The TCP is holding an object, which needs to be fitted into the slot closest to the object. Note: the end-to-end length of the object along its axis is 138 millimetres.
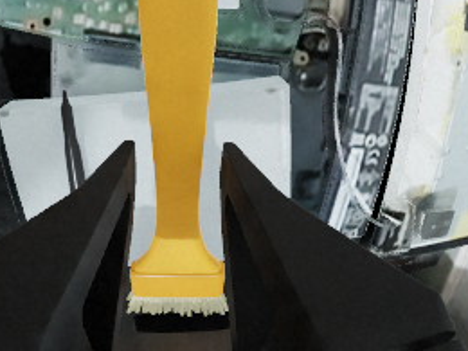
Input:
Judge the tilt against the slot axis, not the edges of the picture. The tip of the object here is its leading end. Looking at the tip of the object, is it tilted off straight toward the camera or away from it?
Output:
Away

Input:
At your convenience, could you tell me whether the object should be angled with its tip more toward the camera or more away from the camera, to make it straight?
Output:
Toward

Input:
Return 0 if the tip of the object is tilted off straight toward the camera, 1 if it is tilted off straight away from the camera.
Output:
1

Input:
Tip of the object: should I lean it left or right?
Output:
Right.

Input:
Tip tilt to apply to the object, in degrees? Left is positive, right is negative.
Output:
-5°

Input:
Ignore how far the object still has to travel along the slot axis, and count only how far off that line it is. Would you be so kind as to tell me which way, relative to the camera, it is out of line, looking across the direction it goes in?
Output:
Away from the camera

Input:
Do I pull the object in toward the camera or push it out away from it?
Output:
Pull it in toward the camera, 1.7 mm.

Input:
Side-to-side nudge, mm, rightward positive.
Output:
2.1 mm
